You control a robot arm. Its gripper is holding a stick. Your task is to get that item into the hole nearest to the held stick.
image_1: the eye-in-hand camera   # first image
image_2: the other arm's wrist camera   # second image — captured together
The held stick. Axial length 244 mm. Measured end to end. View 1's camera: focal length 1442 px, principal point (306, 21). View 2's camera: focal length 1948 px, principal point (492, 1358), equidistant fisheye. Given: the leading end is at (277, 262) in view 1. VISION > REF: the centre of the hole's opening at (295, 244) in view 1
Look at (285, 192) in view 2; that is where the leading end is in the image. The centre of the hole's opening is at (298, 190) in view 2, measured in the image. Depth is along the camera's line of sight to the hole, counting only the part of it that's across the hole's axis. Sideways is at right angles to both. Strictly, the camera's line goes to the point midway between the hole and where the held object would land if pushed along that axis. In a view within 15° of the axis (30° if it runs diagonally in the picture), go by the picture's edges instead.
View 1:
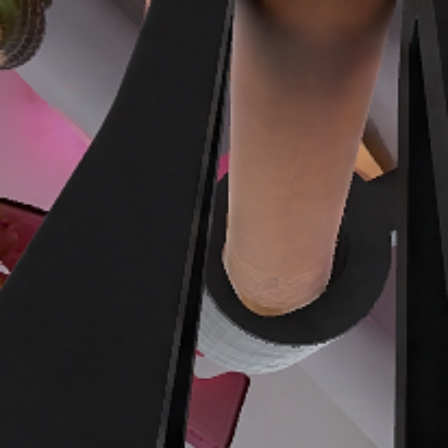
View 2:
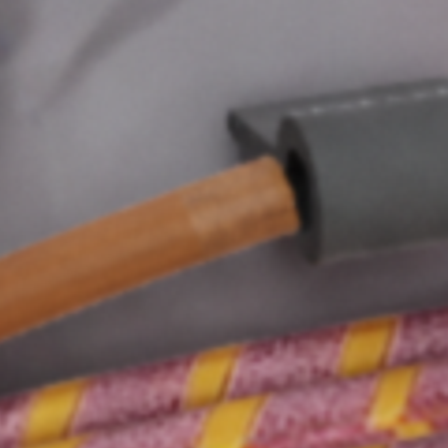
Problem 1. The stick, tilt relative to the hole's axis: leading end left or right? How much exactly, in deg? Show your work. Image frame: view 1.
Leading end at (277, 262)
50 mm back along its center line: (291, 163)
If it were straight, that would be at (326, 207)
The difference has a component of 34.7 px left
At about 7.01 px/mm, that's 34.7 / 7.01 = 5.0 mm
Its rear end leans asin(5.0 / 50) = 6° that way, so its leading end points right
Final answer: Right, 6°
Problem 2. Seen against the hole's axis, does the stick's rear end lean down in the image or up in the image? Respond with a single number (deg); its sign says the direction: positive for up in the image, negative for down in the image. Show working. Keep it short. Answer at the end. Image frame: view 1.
Leading end at (277, 262)
50 mm back along its center line: (291, 163)
If it were straight, that would be at (326, 207)
The difference has a component of 44.7 px up in the image
At about 6.99 px/mm, that's 44.7 / 6.99 = 6.4 mm
Its rear end leans asin(6.4 / 50) = 7° that way, so its leading end points down in the image
Final answer: 7
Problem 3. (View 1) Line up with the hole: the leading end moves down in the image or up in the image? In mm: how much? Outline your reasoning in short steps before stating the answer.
Leading end at (277, 262), hole at (295, 244)
Gap along the axis ≈ 4.2 mm
Pushed straight in, it lands at (274, 266)
Its miss has a component of 22.2 px down in the image
Scale that way ≈ 5.68 px/mm
Offset = 22.2 / 5.68 = 3.9 mm
Final answer: Up, 3.9 mm
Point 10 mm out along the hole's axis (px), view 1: (303, 235)
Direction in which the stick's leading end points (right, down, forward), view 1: [-0.06, 0.43, 0.90]
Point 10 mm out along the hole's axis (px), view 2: (254, 198)
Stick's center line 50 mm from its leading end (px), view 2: (67, 272)
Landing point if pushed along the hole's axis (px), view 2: (304, 188)
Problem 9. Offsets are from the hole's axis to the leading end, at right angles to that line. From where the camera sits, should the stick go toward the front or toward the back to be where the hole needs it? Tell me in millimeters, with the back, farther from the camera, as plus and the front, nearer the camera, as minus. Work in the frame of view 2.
+5.4 mm
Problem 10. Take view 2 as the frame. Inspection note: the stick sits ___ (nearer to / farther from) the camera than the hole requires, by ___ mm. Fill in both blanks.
Nearer to, 5.4 mm
